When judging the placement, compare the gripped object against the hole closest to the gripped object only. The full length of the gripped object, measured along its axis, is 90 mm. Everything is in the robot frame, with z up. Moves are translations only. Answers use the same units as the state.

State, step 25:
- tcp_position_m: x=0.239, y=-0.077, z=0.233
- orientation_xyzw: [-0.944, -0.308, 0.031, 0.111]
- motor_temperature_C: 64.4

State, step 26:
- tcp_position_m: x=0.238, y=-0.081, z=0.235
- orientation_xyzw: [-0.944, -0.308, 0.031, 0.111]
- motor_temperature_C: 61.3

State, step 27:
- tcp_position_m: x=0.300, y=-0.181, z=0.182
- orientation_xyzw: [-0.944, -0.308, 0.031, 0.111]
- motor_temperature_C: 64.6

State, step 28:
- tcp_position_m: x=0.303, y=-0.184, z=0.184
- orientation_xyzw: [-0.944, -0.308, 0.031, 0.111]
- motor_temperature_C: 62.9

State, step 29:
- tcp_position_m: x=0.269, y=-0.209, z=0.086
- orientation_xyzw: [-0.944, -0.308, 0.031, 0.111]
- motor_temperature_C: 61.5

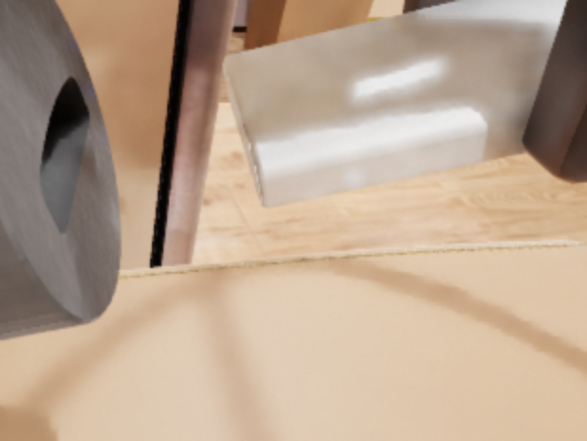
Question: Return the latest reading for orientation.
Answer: [-0.944, -0.308, 0.031, 0.111]

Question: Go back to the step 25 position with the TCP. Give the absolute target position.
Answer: x=0.239, y=-0.077, z=0.233
